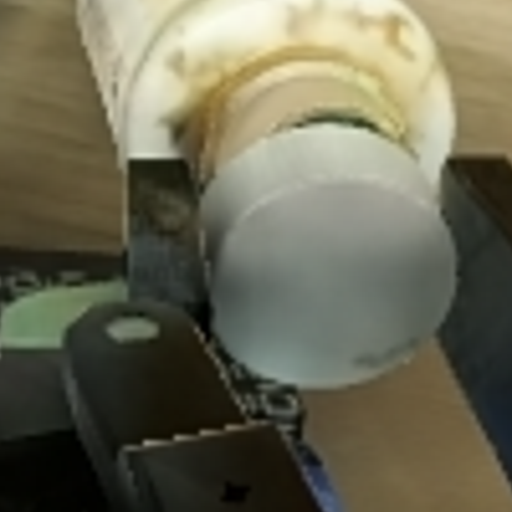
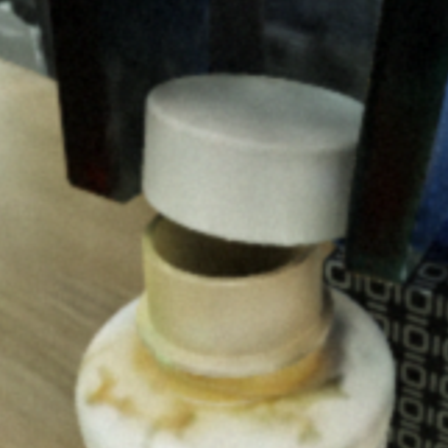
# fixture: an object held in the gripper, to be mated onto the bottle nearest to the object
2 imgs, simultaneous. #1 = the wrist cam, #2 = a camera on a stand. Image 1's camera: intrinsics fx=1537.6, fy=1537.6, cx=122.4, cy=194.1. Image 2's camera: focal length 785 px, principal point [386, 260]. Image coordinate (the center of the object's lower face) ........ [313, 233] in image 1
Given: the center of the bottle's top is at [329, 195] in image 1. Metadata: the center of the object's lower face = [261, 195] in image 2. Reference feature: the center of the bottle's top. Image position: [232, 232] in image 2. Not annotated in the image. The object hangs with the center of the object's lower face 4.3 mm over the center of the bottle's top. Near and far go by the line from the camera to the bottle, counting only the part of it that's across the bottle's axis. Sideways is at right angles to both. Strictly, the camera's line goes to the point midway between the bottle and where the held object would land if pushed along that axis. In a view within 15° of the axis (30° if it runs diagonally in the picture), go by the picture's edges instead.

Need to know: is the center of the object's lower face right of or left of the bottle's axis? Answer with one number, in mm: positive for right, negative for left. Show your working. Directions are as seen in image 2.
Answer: Leading end at [261, 195], bottle at [232, 232]
Gap along the axis ≈ 4.3 mm
Pushed straight on, it lands at [262, 226]
Its miss has a component of 30.1 px right
Scale that way ≈ 8.28 px/mm
Offset = 30.1 / 8.28 = 3.6 mm
Final answer: +3.6

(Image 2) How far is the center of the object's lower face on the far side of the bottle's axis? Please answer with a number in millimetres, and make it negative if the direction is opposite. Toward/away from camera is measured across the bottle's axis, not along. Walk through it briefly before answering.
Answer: Image 2: leading end at [261, 195], bottle at [232, 232]
Image 1: leading end at [313, 233], bottle at [329, 195]
Let g be the gap along the axis, d the offset away from image 2's camera, and s the offset to the right in image 2
s ≈ 3.6 mm
In image 2 it looks 4.2 mm out along the axis: 0.85 g + 0.52 d - 0.01 s = 4.2
In image 1 it looks 2.6 mm out along the axis: 0.43 g + 0.9 d - 0.07 s = 2.6
Solving: g = 4.3 mm, d = 1.1 mm
Final answer: +1.1

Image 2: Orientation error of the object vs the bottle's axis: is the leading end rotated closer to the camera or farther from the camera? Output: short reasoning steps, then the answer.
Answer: Leading end at [261, 195]
10 mm back along its center line: [269, 115]
If it were straight, that would be at [259, 118]
The difference has a component of 3.6 px farther from the camera
At about 3.55 px/mm, that's 3.6 / 3.55 = 1.0 mm
Its tail end leans asin(1.0 / 10) = 6° that way, so its leading end points closer to the camera
Final answer: closer
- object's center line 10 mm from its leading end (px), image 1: [329, 283]
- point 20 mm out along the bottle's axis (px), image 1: [376, 267]
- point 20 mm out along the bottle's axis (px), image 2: [223, 73]
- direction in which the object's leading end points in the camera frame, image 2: [-0.16, 0.89, 0.44]
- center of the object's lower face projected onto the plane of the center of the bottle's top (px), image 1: [305, 218]
